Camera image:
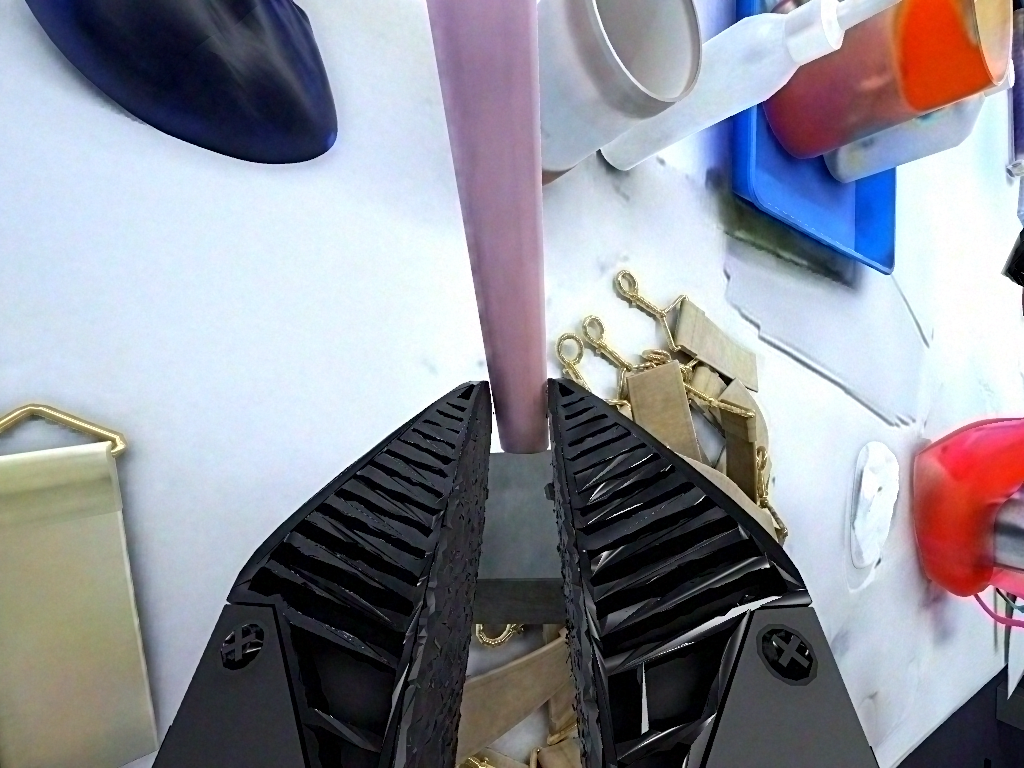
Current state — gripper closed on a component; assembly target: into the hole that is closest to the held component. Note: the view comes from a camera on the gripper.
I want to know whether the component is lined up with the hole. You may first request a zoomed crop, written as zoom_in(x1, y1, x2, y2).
zoom_in(390, 290, 640, 540)
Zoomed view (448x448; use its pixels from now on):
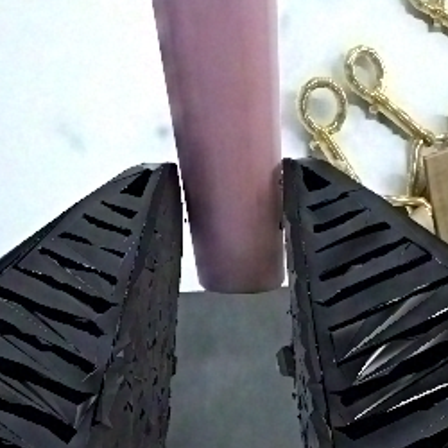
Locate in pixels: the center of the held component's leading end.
[242, 282]
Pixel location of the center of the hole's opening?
[313, 359]
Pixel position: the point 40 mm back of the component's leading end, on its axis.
[220, 55]
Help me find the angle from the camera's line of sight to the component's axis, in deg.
35°
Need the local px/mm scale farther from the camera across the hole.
5.5
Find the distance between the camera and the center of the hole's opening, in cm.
13.4 cm
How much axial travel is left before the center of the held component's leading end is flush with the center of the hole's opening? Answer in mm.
27.9 mm
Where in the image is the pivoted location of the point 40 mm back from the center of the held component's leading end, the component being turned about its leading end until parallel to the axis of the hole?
[185, 65]
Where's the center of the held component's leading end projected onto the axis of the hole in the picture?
[298, 264]
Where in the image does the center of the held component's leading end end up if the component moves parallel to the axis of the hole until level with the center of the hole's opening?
[266, 375]
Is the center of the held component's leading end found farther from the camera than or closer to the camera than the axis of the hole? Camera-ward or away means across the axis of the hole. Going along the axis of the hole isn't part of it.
Closer
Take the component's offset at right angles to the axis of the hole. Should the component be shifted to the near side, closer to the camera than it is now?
No
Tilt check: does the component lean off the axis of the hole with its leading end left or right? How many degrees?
Left, 5°
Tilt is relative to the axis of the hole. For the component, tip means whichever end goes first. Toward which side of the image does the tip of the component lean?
Left
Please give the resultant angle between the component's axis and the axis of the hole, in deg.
5°
